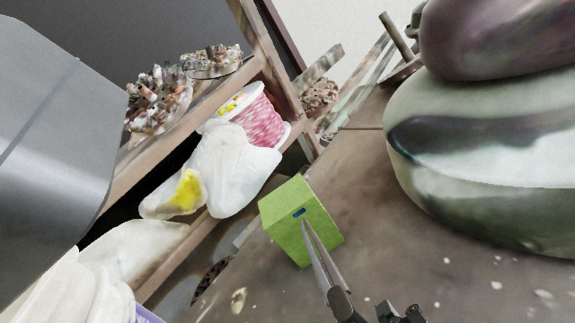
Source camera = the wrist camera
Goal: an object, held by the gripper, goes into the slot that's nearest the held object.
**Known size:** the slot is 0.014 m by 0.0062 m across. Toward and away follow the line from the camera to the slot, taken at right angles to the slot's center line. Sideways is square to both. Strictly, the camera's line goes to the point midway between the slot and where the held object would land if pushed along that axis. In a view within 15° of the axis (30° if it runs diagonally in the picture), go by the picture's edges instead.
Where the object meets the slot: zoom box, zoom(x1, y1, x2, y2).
zoom(250, 180, 350, 280)
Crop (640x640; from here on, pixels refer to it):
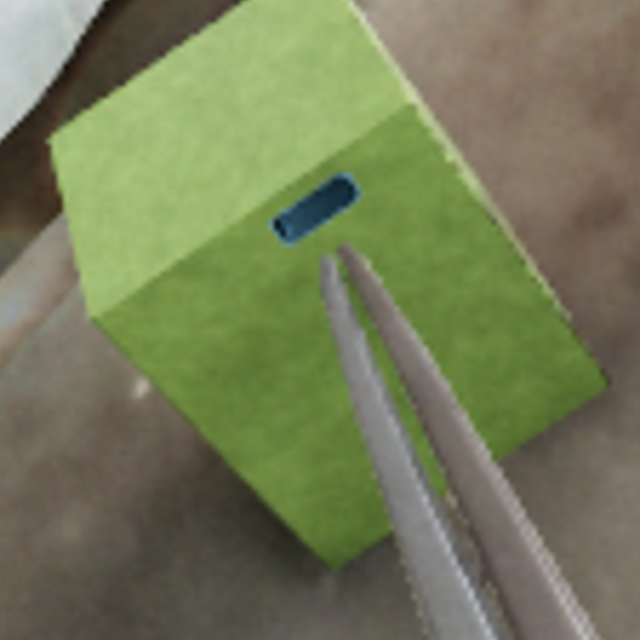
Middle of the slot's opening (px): [315, 209]
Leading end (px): [334, 255]
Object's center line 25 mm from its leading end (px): [390, 375]
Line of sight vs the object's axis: 46 degrees
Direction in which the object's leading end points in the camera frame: [-0.26, -0.46, 0.85]
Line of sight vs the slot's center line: 40 degrees
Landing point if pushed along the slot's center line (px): [318, 219]
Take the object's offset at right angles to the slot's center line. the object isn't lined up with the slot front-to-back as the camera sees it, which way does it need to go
forward, toward the camera
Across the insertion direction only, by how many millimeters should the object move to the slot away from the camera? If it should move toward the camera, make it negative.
-2 mm
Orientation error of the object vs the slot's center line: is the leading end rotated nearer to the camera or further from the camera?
Nearer
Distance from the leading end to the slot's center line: 2 mm
